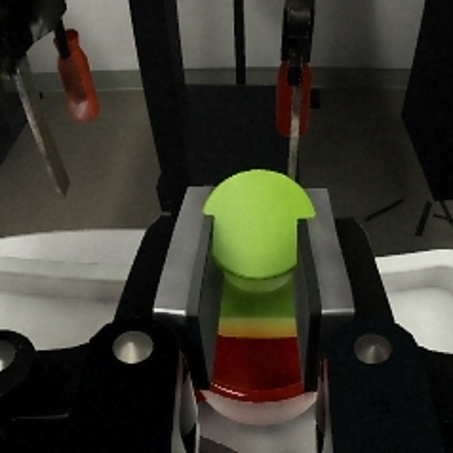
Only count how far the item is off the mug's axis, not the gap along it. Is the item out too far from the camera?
No

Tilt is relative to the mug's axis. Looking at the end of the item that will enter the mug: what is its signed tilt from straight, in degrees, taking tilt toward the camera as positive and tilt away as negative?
-20°

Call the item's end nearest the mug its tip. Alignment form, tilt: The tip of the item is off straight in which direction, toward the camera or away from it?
The tip is off straight by 20° away from the camera.
